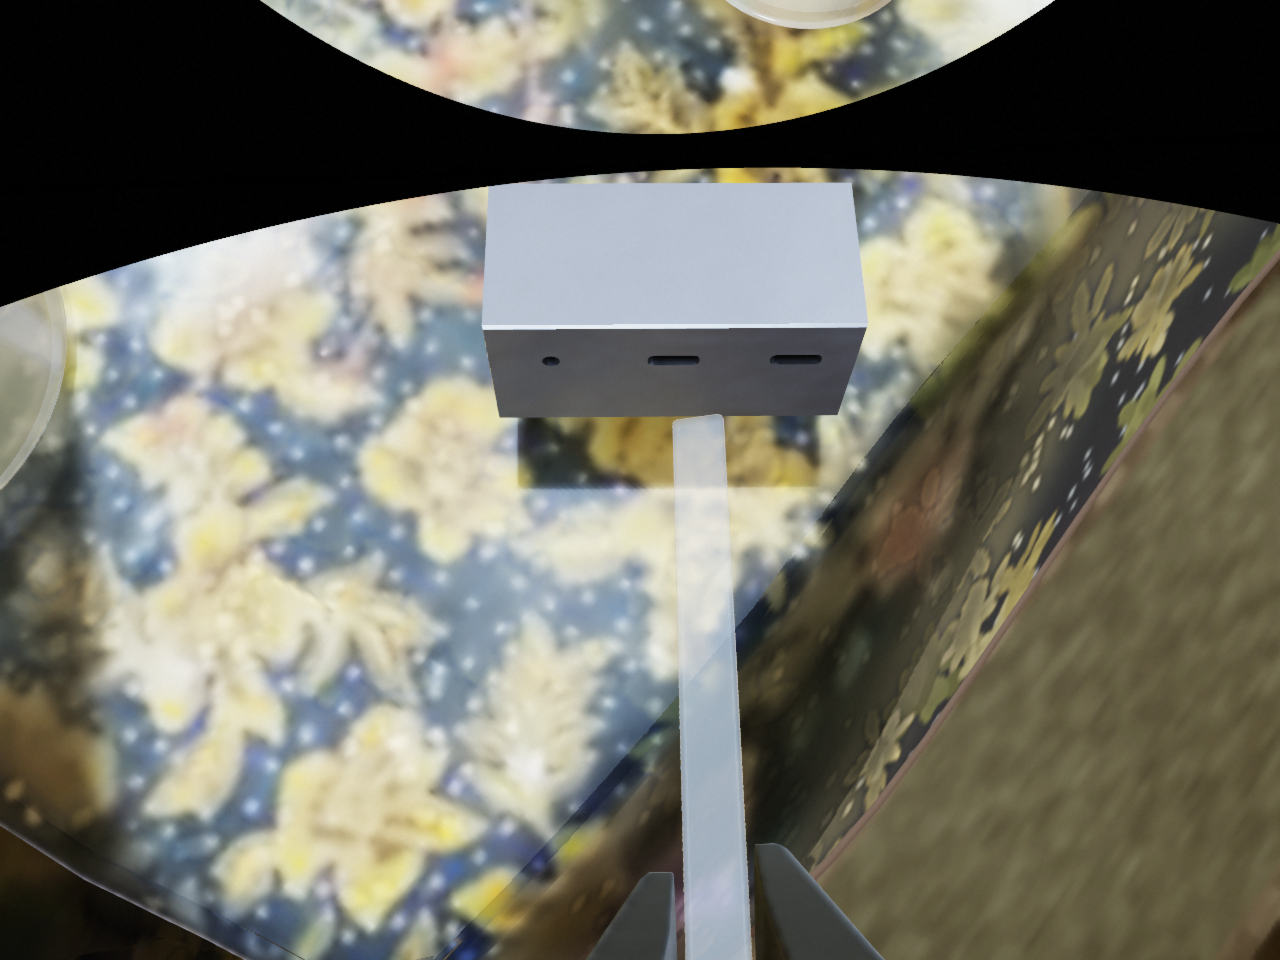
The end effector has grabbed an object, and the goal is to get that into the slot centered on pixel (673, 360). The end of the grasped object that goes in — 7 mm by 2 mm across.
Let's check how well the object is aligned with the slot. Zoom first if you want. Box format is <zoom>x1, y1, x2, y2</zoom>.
<zoom>380, 270, 880, 770</zoom>
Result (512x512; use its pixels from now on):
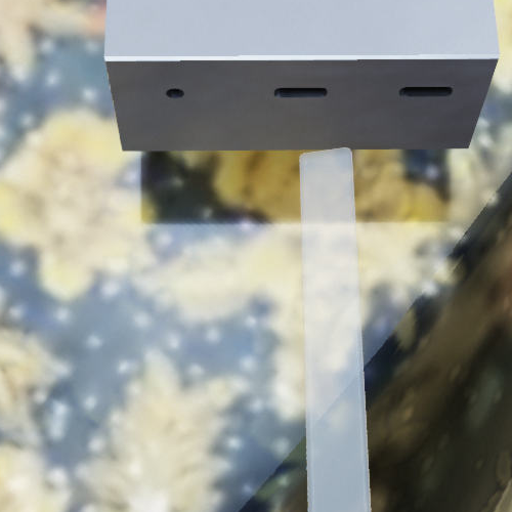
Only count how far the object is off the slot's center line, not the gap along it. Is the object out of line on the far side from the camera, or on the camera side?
On the camera side, 8.1 mm.
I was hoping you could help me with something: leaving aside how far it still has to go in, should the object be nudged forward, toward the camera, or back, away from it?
back
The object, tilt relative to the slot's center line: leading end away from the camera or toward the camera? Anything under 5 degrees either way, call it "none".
Away
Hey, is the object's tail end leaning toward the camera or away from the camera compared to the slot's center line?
Toward
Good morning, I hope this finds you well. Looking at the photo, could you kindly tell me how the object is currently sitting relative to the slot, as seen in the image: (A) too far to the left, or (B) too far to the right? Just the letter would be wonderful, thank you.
B
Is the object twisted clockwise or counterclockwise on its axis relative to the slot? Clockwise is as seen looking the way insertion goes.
Counterclockwise
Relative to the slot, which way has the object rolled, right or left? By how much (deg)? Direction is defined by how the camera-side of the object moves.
Left, 14 degrees
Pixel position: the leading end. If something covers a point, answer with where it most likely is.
(325, 152)
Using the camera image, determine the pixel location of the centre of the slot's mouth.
(300, 92)
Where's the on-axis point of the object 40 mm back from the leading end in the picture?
(337, 437)
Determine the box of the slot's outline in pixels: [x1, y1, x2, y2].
[273, 87, 327, 97]
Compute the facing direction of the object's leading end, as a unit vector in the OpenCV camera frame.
[-0.01, -0.85, 0.53]
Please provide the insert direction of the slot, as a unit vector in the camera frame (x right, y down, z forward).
[-0.02, -0.90, 0.44]
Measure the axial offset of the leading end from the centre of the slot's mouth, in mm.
14.3 mm
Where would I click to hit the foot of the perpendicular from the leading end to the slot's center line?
(303, 181)
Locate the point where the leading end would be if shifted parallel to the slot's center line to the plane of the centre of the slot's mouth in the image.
(321, 60)
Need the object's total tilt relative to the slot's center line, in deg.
6 degrees
